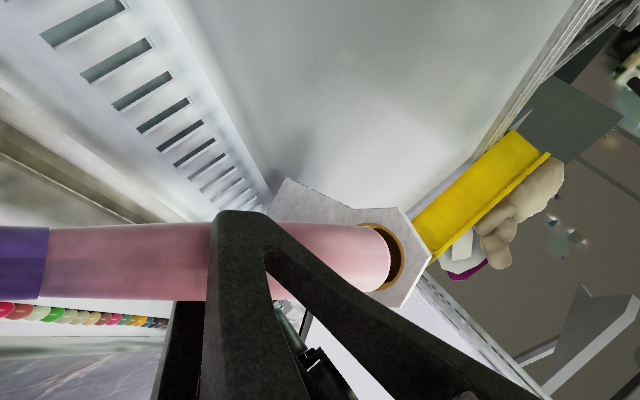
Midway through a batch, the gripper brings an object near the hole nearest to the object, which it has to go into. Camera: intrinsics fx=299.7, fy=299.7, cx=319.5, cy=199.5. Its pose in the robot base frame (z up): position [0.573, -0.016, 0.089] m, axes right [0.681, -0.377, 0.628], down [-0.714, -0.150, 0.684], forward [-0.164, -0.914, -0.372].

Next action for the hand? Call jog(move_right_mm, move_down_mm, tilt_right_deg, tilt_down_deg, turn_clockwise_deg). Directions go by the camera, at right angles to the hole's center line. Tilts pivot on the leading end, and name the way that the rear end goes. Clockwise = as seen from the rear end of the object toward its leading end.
jog(-0.6, -0.2, 22, -2, 0)

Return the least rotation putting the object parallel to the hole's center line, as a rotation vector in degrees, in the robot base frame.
[13, 0, -17]

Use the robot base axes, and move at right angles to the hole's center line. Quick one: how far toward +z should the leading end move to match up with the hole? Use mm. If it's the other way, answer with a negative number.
-1

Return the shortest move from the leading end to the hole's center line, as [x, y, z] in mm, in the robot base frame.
[-0.3, 0.0, -0.6]
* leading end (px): (364, 257)
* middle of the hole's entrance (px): (370, 255)
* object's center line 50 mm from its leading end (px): (272, 265)
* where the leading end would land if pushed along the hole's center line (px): (371, 256)
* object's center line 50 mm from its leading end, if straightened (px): (322, 261)
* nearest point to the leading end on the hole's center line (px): (363, 256)
